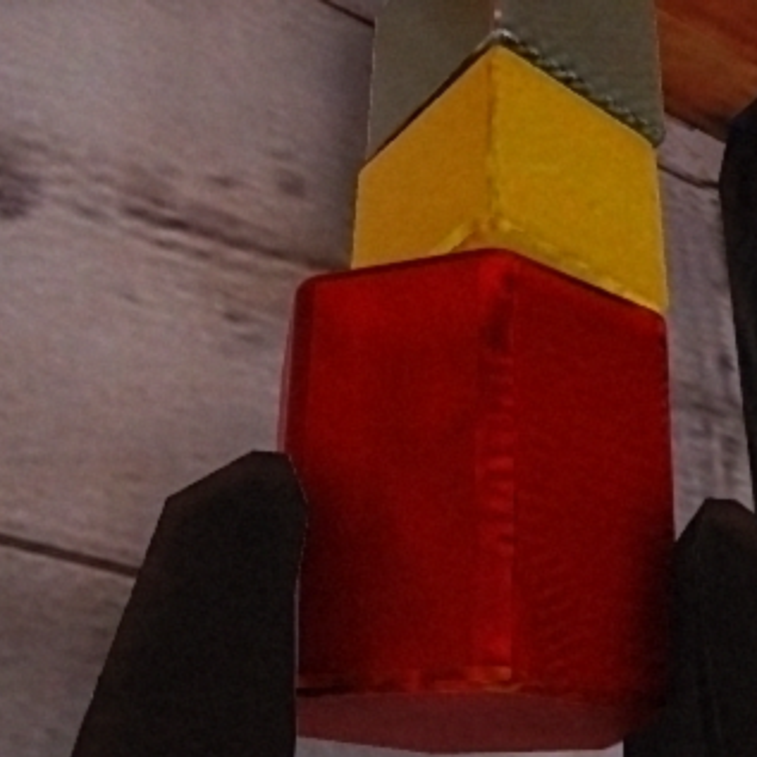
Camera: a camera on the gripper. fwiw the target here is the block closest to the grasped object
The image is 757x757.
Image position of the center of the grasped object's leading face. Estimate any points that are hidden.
[468, 341]
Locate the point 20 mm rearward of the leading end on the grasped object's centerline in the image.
[464, 519]
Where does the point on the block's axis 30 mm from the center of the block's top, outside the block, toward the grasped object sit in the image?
[505, 544]
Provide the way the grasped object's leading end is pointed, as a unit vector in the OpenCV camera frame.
[0.02, -0.94, 0.34]
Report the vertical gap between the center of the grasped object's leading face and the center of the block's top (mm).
15.0
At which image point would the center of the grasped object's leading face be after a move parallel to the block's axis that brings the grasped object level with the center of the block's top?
[469, 232]
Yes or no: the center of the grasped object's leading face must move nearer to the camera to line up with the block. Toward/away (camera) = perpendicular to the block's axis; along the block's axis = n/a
No
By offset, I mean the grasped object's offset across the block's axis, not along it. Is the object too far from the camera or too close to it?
Too close to the camera, by 18.1 mm.
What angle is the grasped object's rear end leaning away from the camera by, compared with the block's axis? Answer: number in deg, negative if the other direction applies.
10
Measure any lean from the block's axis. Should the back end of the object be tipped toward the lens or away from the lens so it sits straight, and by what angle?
Toward the lens, 10°
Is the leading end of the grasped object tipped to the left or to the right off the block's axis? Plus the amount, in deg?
1° right
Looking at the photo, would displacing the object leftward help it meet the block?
No
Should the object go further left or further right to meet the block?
right
